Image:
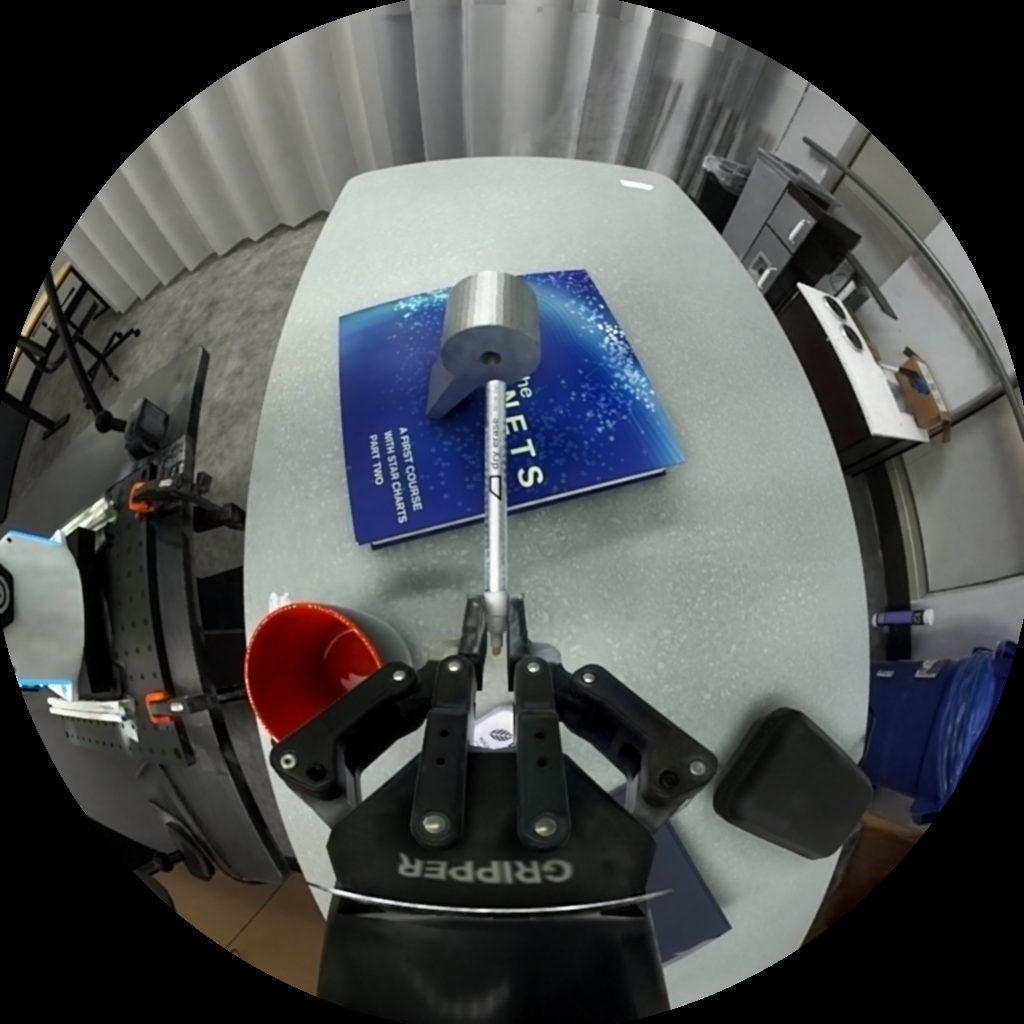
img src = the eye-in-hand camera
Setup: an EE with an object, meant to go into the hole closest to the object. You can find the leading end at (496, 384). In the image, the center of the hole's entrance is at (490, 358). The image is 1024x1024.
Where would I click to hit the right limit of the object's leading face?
(506, 384)
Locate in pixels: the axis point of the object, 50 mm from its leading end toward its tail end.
(495, 484)
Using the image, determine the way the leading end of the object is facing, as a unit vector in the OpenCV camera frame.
[-0.01, -0.99, 0.11]
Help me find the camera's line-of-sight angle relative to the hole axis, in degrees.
51.3°
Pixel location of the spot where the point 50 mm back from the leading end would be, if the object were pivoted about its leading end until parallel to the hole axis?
(494, 480)
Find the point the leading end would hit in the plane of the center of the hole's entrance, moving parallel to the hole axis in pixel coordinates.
(496, 354)
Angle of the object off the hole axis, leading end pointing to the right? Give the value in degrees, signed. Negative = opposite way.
-0.6
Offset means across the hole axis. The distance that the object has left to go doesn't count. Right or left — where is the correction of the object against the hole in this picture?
Left
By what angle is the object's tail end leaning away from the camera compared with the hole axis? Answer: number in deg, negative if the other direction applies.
7.8
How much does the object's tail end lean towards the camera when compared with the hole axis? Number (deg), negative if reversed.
-7.8
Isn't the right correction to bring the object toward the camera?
No
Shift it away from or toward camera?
Away
